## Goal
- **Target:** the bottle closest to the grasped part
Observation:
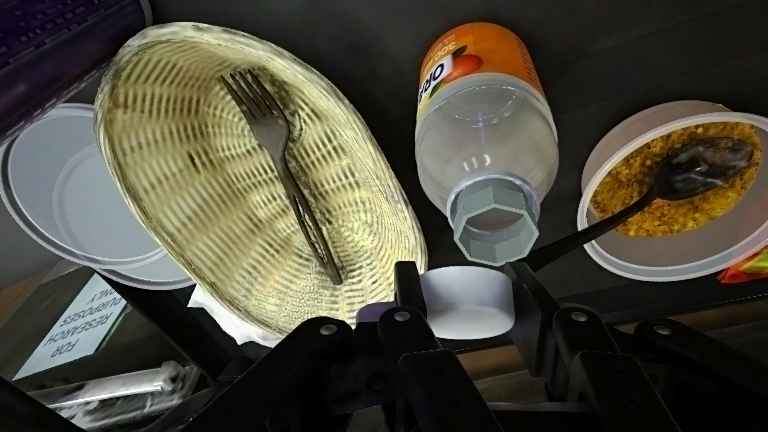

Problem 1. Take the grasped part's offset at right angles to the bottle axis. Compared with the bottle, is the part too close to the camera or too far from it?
Too far
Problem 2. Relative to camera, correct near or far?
Near
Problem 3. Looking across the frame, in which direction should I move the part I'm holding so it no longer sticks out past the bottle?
To the right.
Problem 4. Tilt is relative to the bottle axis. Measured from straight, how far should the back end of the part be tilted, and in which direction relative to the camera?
21°, toward the camera
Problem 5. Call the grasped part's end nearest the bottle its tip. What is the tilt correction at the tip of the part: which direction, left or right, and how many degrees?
Left, 3°
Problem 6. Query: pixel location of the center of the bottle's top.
(496, 237)
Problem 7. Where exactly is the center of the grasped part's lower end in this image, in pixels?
(461, 285)
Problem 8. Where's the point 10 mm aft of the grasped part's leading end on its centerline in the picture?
(462, 314)
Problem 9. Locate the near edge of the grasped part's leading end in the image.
(456, 265)
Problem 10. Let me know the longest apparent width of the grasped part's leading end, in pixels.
101 px
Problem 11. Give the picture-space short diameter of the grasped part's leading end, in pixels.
38 px
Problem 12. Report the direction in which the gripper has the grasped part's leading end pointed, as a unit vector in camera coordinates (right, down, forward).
[0.05, -0.87, 0.50]
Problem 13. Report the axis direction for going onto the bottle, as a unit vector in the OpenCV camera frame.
[0.08, -0.62, 0.78]
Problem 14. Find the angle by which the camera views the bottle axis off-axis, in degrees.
41 degrees
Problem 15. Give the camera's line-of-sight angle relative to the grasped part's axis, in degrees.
68 degrees
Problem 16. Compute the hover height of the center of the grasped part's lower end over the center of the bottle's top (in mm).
12.9 mm
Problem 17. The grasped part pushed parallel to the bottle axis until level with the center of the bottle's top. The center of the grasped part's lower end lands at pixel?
(459, 259)
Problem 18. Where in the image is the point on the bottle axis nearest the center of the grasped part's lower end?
(500, 263)
